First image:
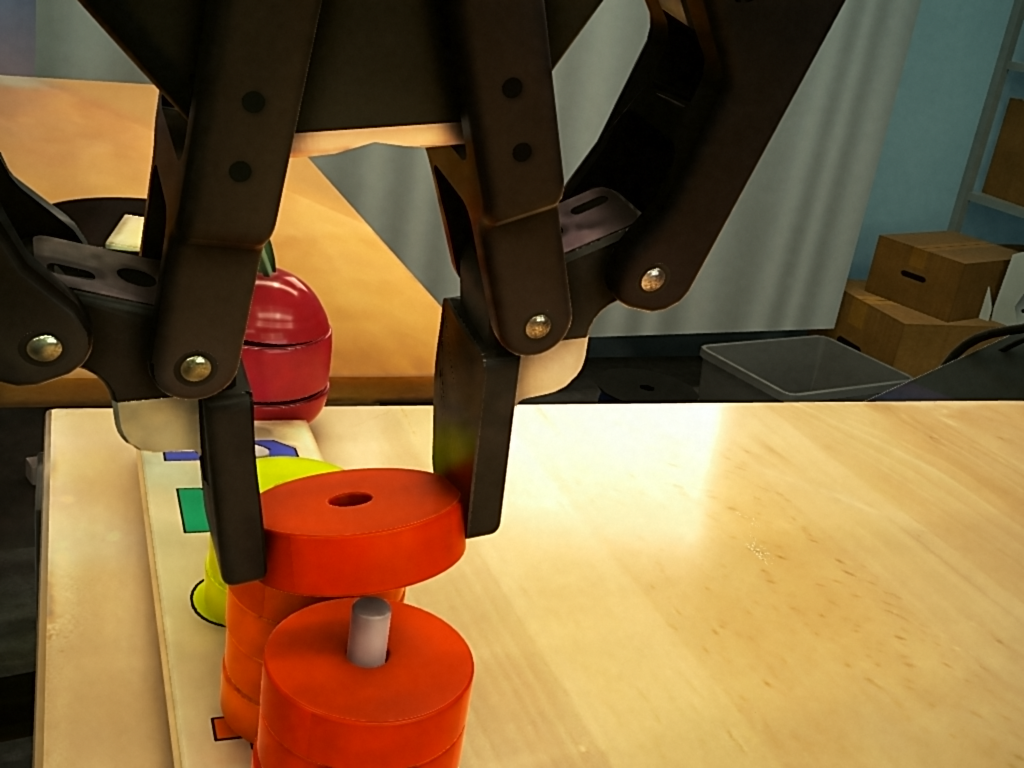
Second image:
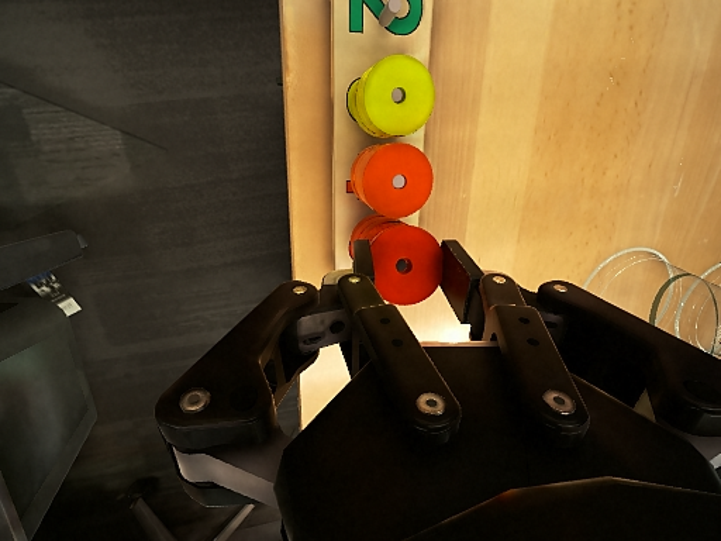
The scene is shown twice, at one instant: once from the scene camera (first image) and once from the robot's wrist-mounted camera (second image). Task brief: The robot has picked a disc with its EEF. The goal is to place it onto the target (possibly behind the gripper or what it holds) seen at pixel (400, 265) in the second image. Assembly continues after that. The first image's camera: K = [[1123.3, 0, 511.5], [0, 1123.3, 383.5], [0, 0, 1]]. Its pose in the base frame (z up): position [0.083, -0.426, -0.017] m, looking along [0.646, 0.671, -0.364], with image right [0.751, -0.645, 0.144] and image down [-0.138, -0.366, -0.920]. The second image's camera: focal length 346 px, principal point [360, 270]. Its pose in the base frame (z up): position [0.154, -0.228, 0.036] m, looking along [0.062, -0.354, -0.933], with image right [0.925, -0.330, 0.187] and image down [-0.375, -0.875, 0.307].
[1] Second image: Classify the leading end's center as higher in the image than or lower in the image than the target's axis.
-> higher

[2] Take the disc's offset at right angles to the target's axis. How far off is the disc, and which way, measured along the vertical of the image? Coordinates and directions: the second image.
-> 3.3 mm toward the top

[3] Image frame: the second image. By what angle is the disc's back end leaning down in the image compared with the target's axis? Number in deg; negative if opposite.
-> -13

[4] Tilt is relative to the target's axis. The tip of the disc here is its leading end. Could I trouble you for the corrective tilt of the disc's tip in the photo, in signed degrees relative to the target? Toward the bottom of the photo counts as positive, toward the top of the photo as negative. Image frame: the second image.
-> -13°

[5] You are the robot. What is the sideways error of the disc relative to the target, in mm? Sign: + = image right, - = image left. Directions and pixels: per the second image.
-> -2.3 mm

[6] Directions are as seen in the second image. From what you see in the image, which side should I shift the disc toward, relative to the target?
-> The right

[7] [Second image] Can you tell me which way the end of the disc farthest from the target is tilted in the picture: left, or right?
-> Left

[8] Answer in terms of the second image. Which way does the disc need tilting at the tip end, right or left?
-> Left
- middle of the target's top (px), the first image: [371, 605]
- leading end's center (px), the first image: [358, 555]
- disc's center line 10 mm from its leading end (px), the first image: [354, 499]
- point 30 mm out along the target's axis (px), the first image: [390, 449]
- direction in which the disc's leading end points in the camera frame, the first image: [0.05, 0.98, 0.21]
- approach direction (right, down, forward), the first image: [-0.14, 0.92, 0.36]
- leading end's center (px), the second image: [401, 264]
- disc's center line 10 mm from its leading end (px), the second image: [405, 265]
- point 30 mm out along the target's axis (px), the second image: [421, 285]
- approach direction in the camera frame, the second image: [-0.19, -0.31, 0.93]
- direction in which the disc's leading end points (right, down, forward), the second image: [-0.06, -0.10, 0.99]
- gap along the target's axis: 8.2 mm
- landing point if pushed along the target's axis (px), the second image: [396, 259]
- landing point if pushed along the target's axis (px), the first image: [354, 596]

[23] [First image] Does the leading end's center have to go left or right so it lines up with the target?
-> right

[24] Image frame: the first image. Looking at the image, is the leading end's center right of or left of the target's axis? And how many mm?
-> 3.2 mm left
